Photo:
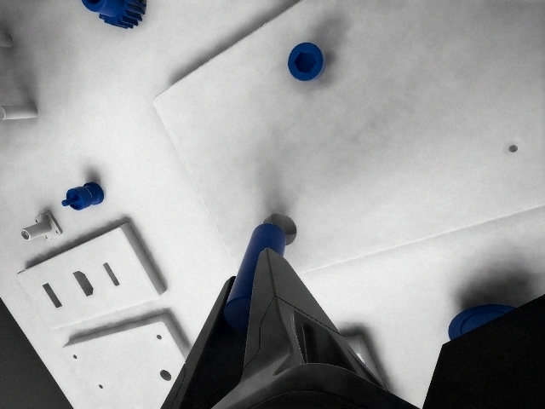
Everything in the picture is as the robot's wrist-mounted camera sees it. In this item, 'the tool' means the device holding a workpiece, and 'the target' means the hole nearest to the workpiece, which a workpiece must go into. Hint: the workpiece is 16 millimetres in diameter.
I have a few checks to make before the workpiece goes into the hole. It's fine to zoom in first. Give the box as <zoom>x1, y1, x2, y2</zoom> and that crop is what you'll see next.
<zoom>160, 160, 330, 330</zoom>
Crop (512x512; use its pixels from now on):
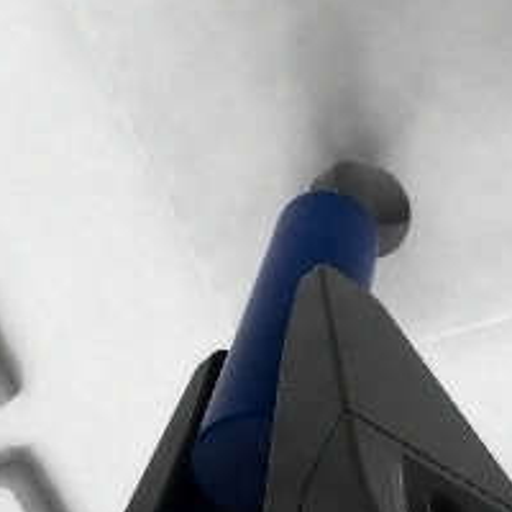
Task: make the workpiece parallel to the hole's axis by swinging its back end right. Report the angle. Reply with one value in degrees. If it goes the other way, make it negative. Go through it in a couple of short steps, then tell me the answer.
Leading end at [327, 235]
30 mm back along its center line: [293, 360]
If it were straight, that would be at [252, 331]
The difference has a component of 38.6 px right
At about 7.54 px/mm, that's 38.6 / 7.54 = 5.1 mm
Its back end leans asin(5.1 / 30) = 10° that way, so its leading end points left
Answer: -10
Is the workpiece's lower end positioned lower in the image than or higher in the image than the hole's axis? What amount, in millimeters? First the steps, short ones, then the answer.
Leading end at [327, 235], hole at [358, 210]
Gap along the axis ≈ 6.4 mm
Pushed straight in, it lands at [340, 219]
Its miss has a component of 10.9 px down in the image
Scale that way ≈ 5.83 px/mm
Offset = 10.9 / 5.83 = 1.9 mm
Answer: Lower, 1.9 mm
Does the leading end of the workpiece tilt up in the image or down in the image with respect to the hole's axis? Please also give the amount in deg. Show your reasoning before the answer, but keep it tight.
Leading end at [327, 235]
30 mm back along its center line: [293, 360]
If it were straight, that would be at [252, 331]
The difference has a component of 25.2 px down in the image
At about 7.01 px/mm, that's 25.2 / 7.01 = 3.6 mm
Its back end leans asin(3.6 / 30) = 7° that way, so its leading end points up in the image
Answer: Up, 7°
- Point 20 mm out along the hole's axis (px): [317, 265]
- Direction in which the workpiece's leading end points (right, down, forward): [0.14, -0.43, 0.89]
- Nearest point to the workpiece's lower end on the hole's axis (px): [346, 226]
